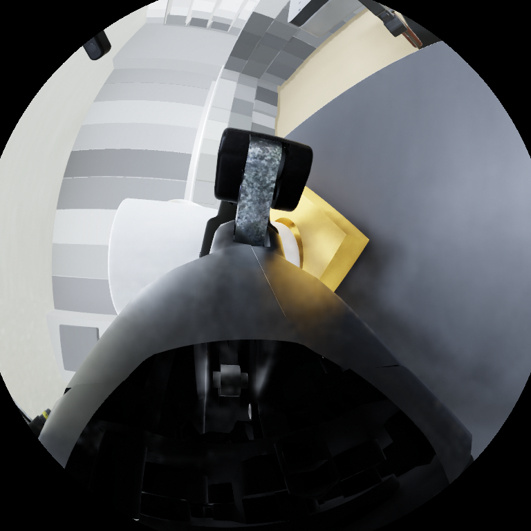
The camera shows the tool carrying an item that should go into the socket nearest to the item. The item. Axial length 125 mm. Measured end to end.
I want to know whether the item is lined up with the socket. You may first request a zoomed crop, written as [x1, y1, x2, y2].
[70, 160, 320, 410]
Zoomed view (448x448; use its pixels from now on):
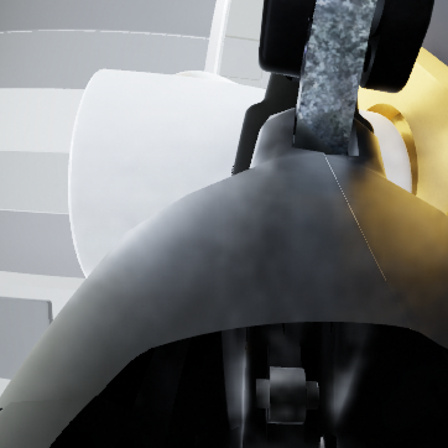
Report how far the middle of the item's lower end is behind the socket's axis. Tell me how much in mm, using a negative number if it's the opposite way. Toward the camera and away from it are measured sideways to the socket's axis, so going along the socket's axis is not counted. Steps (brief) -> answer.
Leading end at (369, 184), socket at (373, 177)
Gap along the axis ≈ 2.3 mm
Pushed straight in, it lands at (373, 184)
Its miss has a component of 1.2 px toward the viewer
Scale that way ≈ 0.98 px/mm
Offset = 1.2 / 0.98 = 1.2 mm
So: -1.2
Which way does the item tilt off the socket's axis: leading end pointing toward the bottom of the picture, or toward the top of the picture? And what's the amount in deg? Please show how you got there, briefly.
Leading end at (369, 184)
50 mm back along its center line: (270, 181)
If it were straight, that would be at (269, 178)
The difference has a component of 2.8 px toward the bottom of the picture
At about 2.29 px/mm, that's 2.8 / 2.29 = 1.2 mm
Its rear end leans asin(1.2 / 50) = 1° that way, so its leading end points toward the top of the picture
So: up, 1°
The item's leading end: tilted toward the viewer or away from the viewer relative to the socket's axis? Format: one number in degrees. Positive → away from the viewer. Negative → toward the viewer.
3
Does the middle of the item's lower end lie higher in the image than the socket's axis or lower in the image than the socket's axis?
lower
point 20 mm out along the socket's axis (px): (336, 175)
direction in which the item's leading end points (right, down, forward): [0.88, 0.02, 0.47]
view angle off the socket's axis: 61°
